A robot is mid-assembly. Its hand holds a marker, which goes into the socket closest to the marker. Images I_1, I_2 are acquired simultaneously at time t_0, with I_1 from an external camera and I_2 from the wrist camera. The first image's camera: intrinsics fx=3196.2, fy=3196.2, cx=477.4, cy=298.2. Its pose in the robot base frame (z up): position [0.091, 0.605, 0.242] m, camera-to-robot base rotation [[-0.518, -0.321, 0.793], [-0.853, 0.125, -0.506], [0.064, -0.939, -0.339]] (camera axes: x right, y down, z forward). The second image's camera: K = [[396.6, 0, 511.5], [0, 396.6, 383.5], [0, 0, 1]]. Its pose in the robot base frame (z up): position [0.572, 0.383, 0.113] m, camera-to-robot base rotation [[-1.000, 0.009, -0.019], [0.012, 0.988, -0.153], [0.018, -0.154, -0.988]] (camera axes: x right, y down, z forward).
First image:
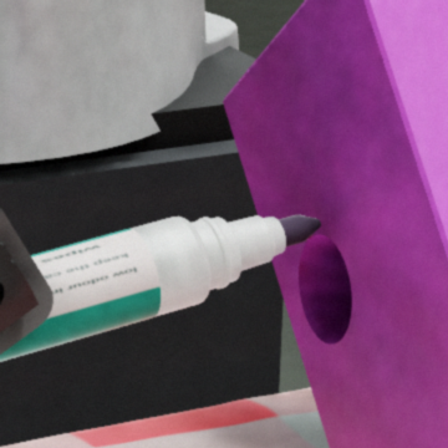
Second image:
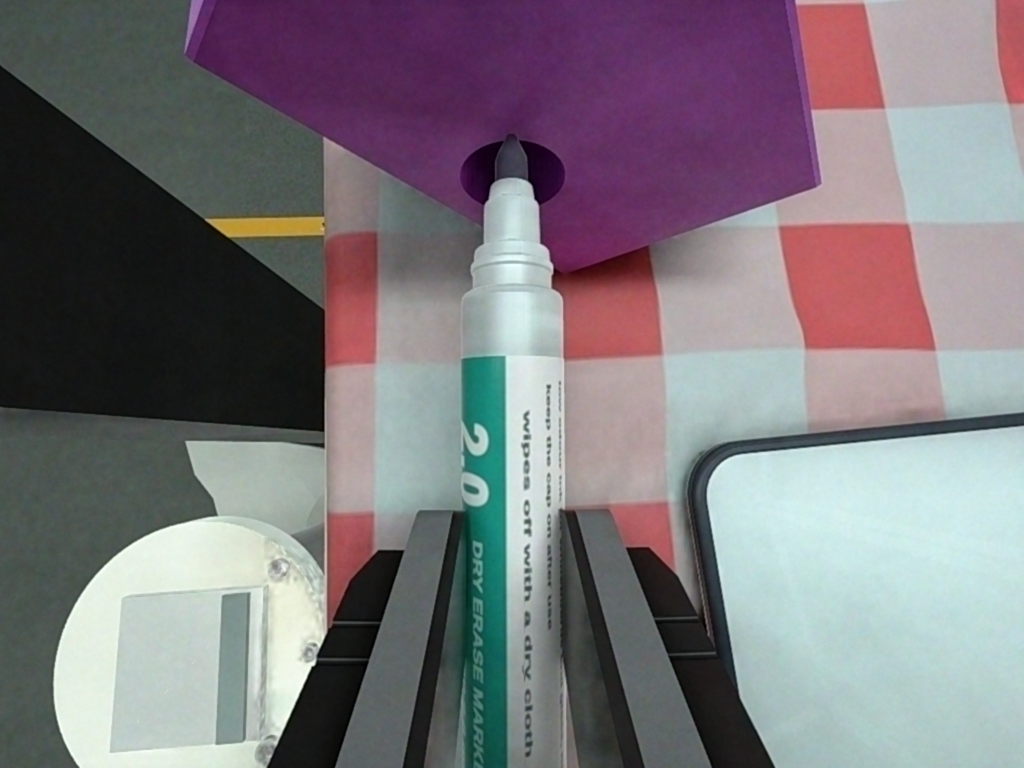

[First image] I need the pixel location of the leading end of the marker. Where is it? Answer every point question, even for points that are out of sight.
(319, 222)
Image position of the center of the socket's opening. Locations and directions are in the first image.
(324, 289)
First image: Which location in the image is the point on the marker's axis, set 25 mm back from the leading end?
(196, 257)
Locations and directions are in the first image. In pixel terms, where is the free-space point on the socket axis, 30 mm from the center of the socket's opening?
(177, 310)
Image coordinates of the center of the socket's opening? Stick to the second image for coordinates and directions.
(512, 179)
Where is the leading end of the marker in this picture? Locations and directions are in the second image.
(511, 135)
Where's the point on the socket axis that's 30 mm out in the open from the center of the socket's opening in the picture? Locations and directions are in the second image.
(514, 329)
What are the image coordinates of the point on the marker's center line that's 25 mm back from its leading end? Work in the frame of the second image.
(512, 290)
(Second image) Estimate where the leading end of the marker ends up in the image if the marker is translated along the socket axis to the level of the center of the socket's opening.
(511, 126)
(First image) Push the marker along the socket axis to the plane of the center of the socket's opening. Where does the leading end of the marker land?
(326, 221)
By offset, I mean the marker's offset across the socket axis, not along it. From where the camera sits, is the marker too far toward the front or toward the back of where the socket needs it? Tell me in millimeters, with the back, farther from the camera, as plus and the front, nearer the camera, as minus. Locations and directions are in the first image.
-4.4 mm
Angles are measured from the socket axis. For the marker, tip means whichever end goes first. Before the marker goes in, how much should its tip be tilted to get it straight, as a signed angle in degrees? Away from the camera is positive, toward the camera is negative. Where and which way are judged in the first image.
+3°
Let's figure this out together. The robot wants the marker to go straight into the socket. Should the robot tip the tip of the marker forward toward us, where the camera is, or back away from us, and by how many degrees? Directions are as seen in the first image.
Back away from us, 3 degrees.
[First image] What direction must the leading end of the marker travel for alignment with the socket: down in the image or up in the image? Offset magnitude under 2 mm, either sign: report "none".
Down
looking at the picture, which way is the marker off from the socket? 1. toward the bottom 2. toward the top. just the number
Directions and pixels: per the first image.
2
